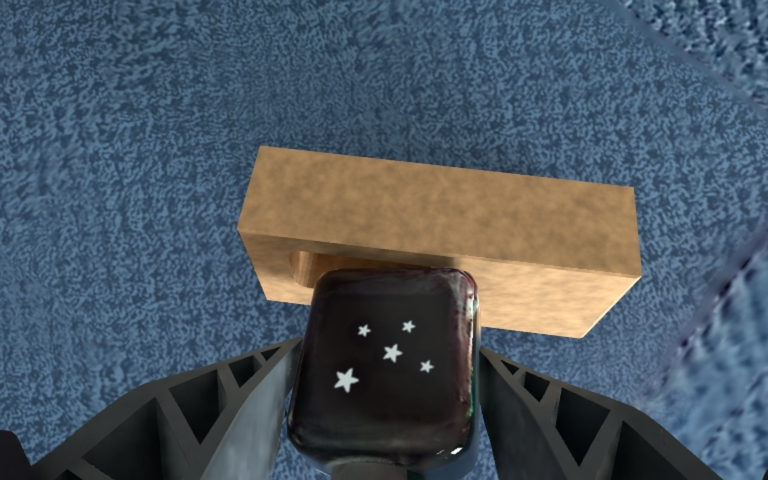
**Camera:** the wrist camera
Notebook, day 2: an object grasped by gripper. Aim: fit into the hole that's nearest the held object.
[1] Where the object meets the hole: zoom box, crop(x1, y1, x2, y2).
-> crop(190, 40, 610, 460)
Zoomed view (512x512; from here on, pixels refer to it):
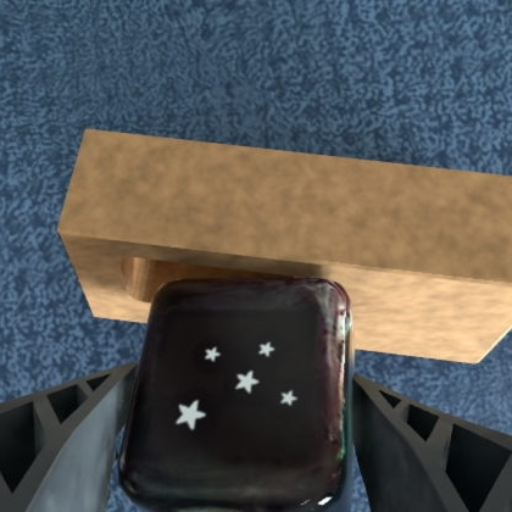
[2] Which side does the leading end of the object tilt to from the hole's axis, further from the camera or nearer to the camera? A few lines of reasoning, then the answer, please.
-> If it were straight, the object would be seen about 66° from end-on
It's seen about 59° from end-on
Its back end leans 66 - 59 = 7° nearer to the camera, so its leading end points further from the camera
Answer: Further
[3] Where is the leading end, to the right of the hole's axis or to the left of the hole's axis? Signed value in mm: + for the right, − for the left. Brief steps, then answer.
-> Leading end at [256, 304], hole at [216, 290]
Gap along the axis ≈ 4.0 mm
Pushed straight in, it lands at [258, 284]
Its miss has a component of 41.1 px to the right
Scale that way ≈ 5.47 px/mm
Offset = 41.1 / 5.47 = 7.5 mm
Answer: 7.5
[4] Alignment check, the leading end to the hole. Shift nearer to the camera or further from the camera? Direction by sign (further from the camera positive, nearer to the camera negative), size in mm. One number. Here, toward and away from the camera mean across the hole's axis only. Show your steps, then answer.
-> Leading end at [256, 304], hole at [216, 290]
Gap along the axis ≈ 4.0 mm
Pushed straight in, it lands at [258, 284]
Its miss has a component of 11.6 px nearer to the camera
Scale that way ≈ 2.3 px/mm
Offset = 11.6 / 2.3 = 5.0 mm
Answer: 5.0
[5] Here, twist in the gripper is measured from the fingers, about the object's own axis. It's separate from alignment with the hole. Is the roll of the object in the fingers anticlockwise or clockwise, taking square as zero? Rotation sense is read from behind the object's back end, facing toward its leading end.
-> Anticlockwise
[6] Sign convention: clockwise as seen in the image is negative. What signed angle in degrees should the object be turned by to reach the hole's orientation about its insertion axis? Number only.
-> -13
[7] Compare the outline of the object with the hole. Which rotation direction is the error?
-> Counterclockwise
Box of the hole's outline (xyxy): [116, 255, 316, 321]
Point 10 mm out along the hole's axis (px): [208, 340]
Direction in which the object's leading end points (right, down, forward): [0.11, -0.81, 0.58]
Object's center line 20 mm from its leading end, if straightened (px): [242, 416]
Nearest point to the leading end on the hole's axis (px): [213, 310]
